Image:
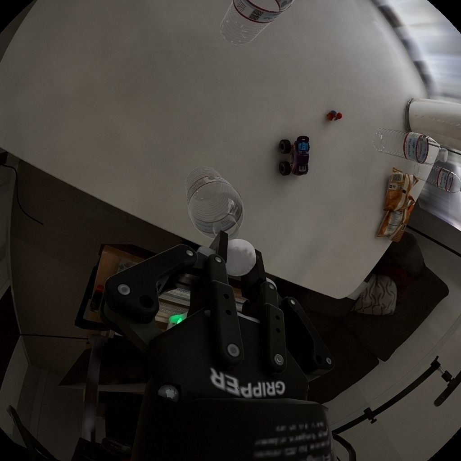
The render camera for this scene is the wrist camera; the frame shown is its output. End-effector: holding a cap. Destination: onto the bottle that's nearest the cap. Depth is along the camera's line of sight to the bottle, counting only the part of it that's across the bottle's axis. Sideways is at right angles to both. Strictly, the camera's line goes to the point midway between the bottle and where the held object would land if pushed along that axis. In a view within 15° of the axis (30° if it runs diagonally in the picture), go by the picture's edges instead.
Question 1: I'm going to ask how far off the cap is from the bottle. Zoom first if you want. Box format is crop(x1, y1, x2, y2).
crop(190, 200, 290, 300)
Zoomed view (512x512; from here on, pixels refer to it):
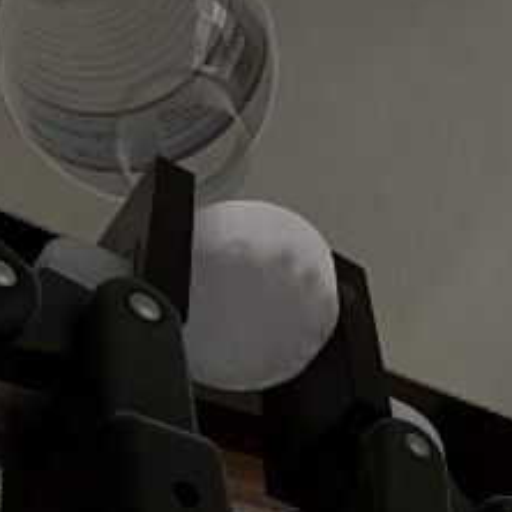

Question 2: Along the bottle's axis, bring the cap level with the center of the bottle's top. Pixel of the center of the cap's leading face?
[193, 180]

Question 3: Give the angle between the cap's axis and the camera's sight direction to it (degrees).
34

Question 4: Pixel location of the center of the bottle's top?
[191, 162]

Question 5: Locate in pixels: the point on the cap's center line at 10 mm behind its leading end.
[243, 316]

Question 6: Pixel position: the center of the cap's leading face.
[242, 278]

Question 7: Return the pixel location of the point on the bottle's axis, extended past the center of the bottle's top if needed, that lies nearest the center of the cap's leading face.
[239, 258]

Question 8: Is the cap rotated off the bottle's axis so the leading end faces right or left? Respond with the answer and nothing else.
Right

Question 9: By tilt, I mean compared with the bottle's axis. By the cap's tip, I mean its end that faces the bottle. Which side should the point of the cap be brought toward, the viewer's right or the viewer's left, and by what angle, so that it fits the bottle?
The viewer's left, 14°

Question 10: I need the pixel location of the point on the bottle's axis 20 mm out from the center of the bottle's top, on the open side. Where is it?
[219, 219]

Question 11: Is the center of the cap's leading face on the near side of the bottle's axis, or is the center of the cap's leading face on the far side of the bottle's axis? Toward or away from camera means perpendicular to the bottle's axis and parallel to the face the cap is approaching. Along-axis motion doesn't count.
Far side

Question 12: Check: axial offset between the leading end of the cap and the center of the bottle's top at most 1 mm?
No
